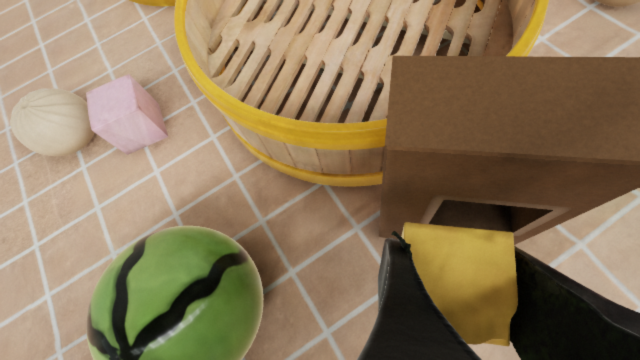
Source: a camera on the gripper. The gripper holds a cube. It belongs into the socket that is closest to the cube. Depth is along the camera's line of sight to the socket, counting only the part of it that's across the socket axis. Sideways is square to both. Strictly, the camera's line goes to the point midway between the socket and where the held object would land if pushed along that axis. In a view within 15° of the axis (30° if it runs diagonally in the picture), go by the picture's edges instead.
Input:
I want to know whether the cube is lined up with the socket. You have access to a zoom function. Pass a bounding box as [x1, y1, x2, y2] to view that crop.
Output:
[280, 40, 600, 360]
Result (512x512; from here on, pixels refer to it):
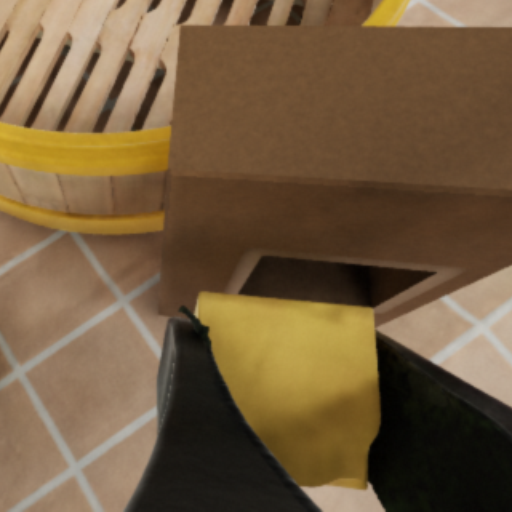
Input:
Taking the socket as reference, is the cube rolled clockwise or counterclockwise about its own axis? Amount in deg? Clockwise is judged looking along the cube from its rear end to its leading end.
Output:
Counterclockwise, 2.4 deg
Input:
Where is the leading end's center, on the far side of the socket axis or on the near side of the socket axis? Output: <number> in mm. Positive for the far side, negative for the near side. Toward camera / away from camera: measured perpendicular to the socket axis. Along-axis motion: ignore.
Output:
-12.9
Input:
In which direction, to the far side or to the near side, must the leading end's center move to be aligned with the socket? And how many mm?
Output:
Far side, 12.9 mm
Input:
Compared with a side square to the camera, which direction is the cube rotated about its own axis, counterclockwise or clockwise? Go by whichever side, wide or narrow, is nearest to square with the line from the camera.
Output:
Clockwise
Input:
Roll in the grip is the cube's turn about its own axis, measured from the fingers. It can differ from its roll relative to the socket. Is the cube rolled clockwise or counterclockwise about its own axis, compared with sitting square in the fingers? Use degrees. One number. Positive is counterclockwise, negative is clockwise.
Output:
12.5
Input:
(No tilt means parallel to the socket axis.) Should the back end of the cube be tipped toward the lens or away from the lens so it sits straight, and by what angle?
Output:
Toward the lens, 3.7°
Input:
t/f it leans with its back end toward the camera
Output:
false
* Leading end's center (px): (269, 311)
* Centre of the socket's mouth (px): (322, 284)
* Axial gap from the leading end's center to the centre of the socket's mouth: 10.7 mm
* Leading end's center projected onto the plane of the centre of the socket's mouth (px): (270, 268)
